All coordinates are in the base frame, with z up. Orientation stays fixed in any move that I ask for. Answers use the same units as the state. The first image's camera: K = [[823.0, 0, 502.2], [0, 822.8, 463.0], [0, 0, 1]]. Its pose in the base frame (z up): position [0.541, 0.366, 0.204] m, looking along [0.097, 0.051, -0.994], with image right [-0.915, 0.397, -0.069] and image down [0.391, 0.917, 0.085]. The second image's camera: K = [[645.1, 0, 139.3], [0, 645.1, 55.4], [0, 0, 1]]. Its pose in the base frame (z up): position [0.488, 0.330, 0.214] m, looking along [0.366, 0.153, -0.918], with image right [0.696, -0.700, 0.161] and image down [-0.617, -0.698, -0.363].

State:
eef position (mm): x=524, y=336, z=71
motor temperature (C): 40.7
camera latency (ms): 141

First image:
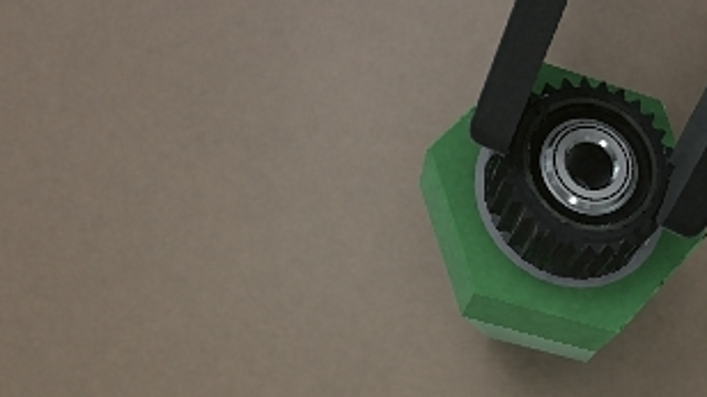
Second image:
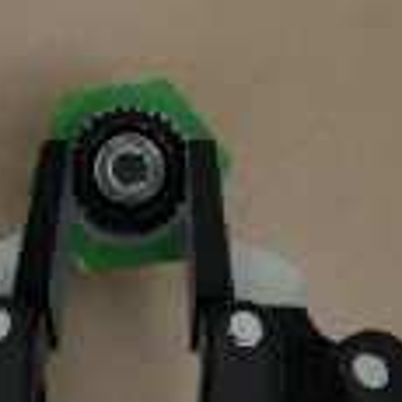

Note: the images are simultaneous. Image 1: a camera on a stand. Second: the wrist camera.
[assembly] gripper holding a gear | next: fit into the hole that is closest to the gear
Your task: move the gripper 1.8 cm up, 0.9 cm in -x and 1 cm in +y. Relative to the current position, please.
x=-9, y=10, z=18
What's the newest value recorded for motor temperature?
40.7 C
